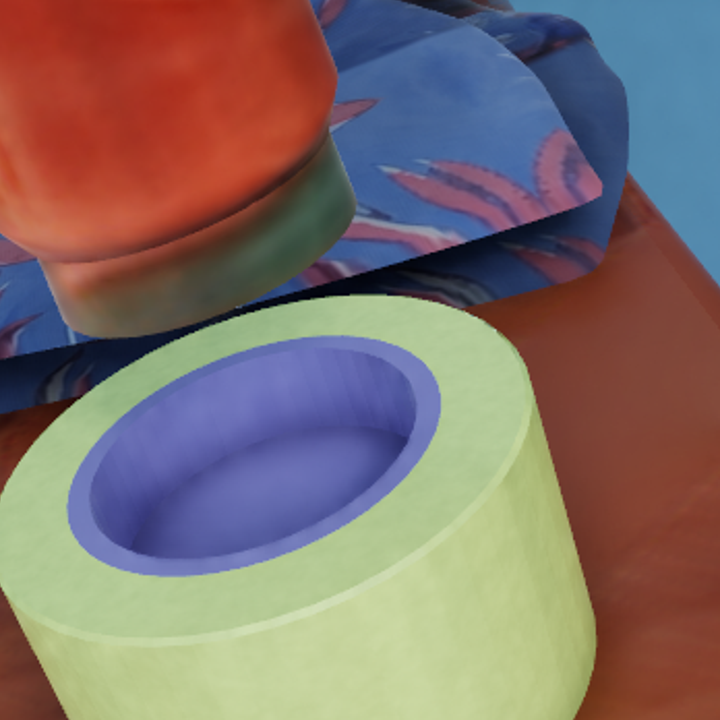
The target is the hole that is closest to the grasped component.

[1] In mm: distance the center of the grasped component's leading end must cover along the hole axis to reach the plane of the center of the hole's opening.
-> 29.7 mm
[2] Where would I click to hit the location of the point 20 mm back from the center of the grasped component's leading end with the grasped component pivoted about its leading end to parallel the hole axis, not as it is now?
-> (137, 69)
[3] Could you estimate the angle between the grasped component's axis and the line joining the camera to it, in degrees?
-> 69 degrees
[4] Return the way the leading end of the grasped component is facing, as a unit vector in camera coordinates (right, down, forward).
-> [0.36, 0.82, 0.45]
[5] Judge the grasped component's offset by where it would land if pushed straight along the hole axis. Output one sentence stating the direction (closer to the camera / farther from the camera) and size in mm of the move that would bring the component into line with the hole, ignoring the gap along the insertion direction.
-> Move it 10.9 mm farther from the camera.
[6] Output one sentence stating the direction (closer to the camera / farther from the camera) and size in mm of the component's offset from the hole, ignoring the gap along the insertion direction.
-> The component is 10.9 mm closer to the camera.
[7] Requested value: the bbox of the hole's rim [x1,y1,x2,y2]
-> [89, 348, 416, 559]
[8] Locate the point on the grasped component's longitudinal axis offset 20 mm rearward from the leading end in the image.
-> (130, 68)
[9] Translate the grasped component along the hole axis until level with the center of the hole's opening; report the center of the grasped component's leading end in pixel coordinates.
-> (294, 485)
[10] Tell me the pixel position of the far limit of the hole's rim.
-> (221, 368)
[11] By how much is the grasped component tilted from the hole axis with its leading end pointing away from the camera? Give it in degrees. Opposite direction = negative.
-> -3
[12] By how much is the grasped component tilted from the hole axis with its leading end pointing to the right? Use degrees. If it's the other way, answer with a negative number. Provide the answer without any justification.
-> +2
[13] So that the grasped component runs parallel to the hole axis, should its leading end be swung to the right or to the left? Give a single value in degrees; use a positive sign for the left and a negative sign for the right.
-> +2
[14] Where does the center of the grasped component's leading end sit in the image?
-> (206, 251)
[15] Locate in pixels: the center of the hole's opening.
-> (250, 445)
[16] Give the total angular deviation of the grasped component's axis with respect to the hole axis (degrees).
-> 4 degrees
